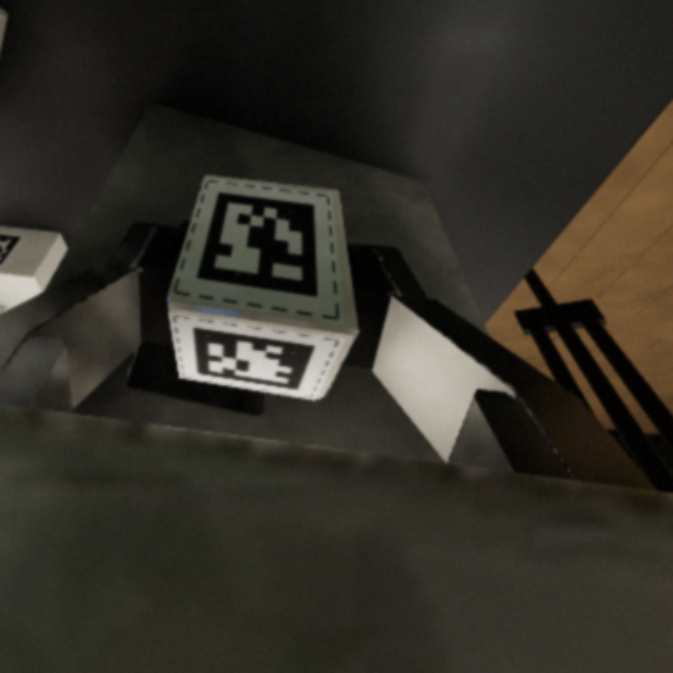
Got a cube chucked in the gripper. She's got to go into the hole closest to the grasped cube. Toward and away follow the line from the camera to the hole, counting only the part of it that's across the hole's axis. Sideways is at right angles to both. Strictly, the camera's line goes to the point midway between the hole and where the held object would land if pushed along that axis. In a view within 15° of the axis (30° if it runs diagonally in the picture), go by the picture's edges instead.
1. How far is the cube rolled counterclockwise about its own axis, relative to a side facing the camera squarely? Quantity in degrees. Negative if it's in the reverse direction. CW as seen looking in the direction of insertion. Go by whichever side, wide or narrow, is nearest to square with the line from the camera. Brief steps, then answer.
Across its leading end, its midline runs from (193, 306) to (320, 325)
Square to the camera, that would run from (194, 303) to (320, 328)
So it's rolled about 3° counterclockwise
=> 3

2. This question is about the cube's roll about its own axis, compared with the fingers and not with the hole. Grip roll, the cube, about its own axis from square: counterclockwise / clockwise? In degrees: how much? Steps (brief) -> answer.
Across its leading end, its midline runs from (193, 306) to (320, 325)
Square in the fingers, that would run from (193, 308) to (320, 323)
So it's rolled about 2° clockwise
=> 2° clockwise

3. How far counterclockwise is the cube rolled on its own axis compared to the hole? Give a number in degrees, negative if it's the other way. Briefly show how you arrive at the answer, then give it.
Across its leading end, its midline runs from (193, 306) to (320, 325)
Matched to the hole, that would run from (193, 307) to (320, 324)
So it's rolled about 1° clockwise
=> -1

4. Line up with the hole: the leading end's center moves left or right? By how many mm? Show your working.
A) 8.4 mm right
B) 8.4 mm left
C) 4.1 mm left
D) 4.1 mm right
Leading end at (255, 315), hole at (207, 326)
Gap along the axis ≈ 11.6 mm
Pushed straight in, it lands at (242, 335)
Its miss has a component of 34.3 px right
Scale that way ≈ 4.1 px/mm
Offset = 34.3 / 4.1 = 8.4 mm
=> B

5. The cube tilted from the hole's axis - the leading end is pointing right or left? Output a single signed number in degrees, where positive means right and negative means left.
13

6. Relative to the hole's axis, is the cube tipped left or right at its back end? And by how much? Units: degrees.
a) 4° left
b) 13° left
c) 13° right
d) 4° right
b

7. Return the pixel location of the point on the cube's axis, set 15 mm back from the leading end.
(260, 280)

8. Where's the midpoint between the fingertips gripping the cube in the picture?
(259, 258)

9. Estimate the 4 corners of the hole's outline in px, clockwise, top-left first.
(164, 256), (269, 283), (263, 417), (124, 386)

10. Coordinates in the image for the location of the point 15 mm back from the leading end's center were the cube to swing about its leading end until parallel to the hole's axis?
(277, 284)
